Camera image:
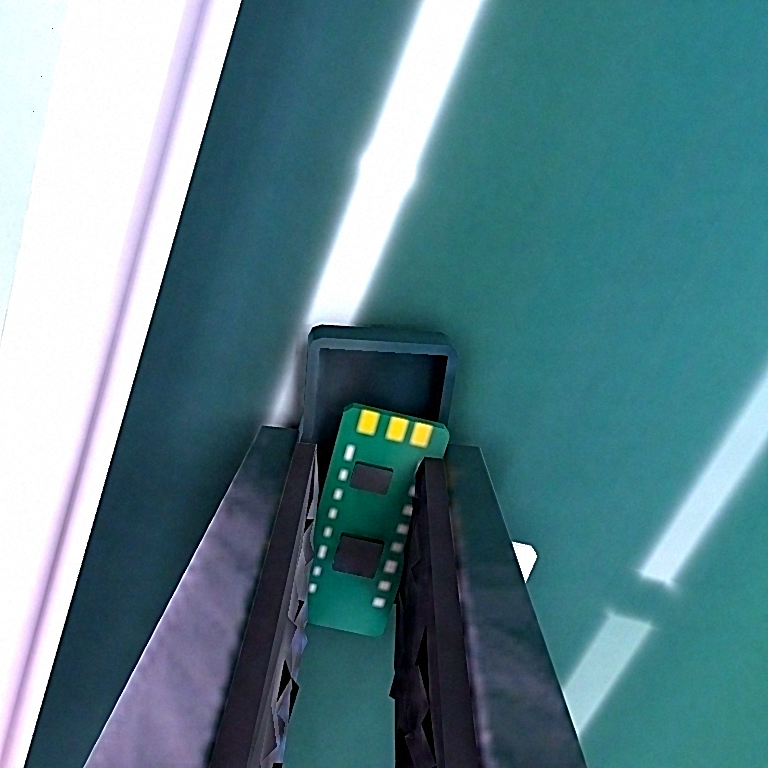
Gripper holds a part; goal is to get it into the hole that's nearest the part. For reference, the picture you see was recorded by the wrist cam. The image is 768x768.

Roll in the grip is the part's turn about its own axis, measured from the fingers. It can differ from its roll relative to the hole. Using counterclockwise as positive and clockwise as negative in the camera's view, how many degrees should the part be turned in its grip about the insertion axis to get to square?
+8°
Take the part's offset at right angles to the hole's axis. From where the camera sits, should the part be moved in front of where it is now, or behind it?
in front
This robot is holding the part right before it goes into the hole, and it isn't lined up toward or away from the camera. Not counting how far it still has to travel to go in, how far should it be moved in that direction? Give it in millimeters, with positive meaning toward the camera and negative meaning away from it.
+4 mm
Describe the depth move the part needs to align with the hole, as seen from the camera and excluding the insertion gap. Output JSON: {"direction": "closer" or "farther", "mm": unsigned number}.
{"direction": "closer", "mm": 4}
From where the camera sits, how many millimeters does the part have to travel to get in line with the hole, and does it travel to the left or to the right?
1 mm, to the right
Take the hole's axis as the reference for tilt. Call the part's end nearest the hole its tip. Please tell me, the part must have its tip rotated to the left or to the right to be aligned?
To the left.
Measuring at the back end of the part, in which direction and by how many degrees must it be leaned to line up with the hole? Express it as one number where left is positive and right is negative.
-8°
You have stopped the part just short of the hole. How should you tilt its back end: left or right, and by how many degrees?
Right, 8°
